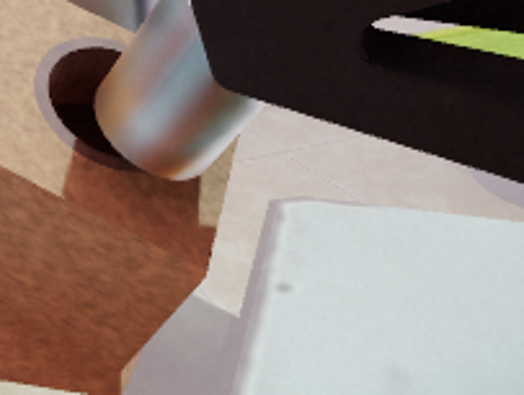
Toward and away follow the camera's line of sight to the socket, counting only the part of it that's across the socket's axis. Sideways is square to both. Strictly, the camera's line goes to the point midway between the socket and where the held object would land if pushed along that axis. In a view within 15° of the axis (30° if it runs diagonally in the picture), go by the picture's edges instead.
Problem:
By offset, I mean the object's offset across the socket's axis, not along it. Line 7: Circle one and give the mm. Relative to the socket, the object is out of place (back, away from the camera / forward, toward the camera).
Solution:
Forward, toward the camera, 3.3 mm
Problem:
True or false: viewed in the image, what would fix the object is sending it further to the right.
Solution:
False
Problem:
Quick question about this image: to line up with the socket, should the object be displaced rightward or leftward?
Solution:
It should be displaced leftward.
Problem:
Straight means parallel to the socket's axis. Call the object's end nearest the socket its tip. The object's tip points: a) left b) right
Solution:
a
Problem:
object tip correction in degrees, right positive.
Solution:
5
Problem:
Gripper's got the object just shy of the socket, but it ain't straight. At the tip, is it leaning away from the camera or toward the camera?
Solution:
Toward
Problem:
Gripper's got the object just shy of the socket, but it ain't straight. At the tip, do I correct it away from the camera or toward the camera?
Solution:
Away
